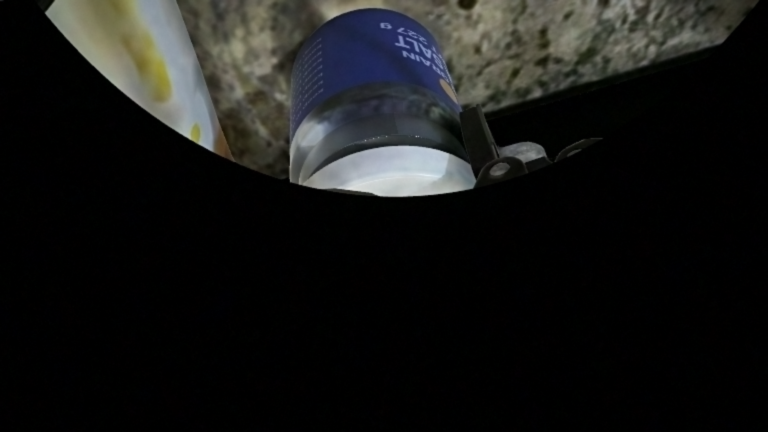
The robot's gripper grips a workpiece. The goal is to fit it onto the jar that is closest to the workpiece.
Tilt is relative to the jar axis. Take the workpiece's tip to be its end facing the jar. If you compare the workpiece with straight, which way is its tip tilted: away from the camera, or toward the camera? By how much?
Toward the camera, 4 degrees
